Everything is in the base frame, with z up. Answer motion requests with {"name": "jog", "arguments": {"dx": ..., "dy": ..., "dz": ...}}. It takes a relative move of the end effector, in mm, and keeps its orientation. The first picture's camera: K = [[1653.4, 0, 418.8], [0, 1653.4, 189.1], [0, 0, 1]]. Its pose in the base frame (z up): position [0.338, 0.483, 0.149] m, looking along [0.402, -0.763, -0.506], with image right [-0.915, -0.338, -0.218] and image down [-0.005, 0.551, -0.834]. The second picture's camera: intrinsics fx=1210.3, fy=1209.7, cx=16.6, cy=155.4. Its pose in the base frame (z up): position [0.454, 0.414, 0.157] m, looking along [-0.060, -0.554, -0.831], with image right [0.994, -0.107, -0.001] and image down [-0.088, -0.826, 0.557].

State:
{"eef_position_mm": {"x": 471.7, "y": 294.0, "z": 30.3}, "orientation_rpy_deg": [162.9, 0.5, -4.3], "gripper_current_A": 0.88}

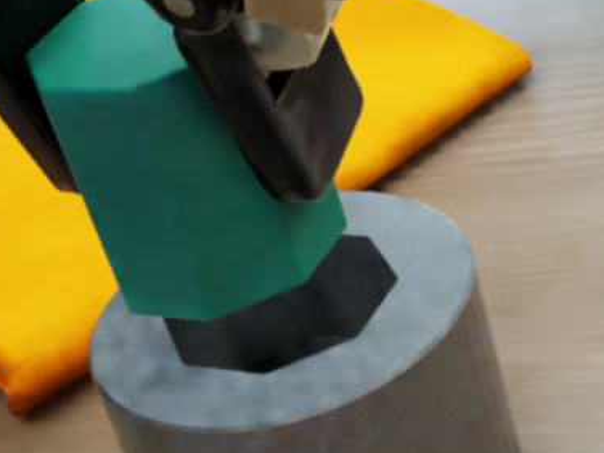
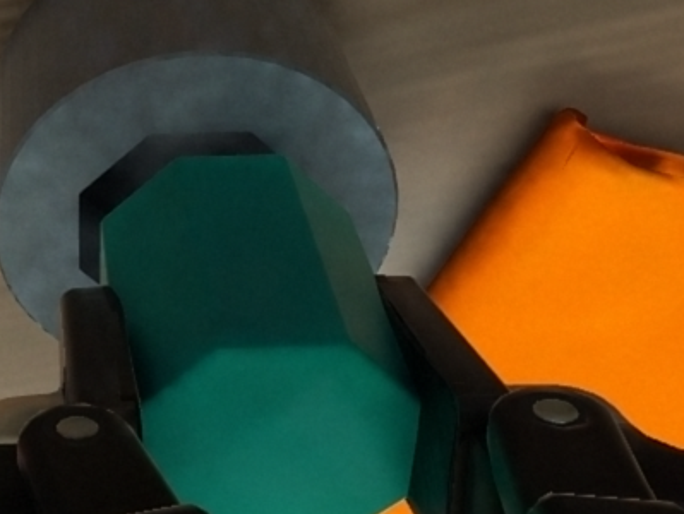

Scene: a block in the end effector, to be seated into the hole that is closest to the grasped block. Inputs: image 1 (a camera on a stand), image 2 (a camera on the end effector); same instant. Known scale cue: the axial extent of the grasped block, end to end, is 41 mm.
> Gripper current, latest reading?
0.88 A
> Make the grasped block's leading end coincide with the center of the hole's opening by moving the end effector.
{"name": "jog", "arguments": {"dx": -2.6, "dy": -5.2, "dz": -13.7}}
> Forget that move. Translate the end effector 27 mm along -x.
{"name": "jog", "arguments": {"dx": -27.0, "dy": 0.0, "dz": 0.0}}
